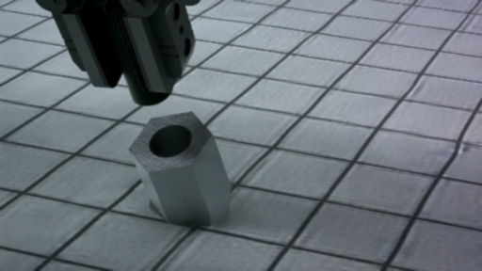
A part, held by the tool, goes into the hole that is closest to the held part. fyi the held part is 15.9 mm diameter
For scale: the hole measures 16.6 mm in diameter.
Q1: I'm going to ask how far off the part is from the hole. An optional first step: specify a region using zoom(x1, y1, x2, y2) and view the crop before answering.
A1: zoom(40, 0, 280, 240)
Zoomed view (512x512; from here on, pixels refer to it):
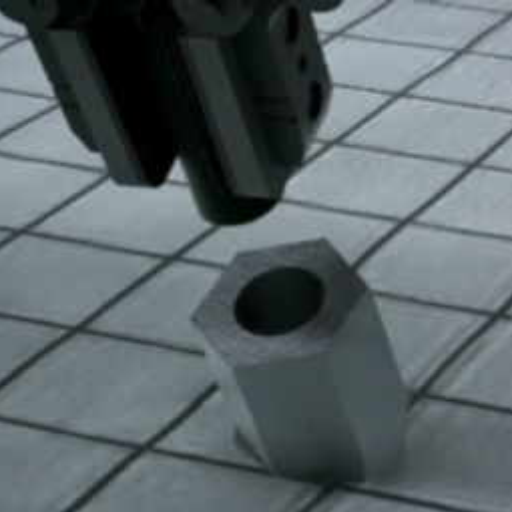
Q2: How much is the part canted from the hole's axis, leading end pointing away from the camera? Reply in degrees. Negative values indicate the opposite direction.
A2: -1
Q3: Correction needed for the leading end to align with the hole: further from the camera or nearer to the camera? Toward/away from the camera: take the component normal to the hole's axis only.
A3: Nearer
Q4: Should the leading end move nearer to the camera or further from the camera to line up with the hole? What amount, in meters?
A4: 0.0036 m nearer
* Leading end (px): (240, 194)
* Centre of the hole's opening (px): (279, 301)
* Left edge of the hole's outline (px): (234, 318)
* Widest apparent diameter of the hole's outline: 94 px
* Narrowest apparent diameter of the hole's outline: 65 px
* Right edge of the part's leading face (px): (284, 178)
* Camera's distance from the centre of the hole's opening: 47.3 cm
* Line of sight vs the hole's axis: 46 deg
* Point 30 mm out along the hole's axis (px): (233, 181)
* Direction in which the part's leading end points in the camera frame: [0.21, 0.69, 0.69]
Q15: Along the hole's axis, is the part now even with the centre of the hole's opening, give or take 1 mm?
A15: No
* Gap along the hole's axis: 0.0234 m
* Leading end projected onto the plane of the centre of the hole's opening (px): (276, 287)
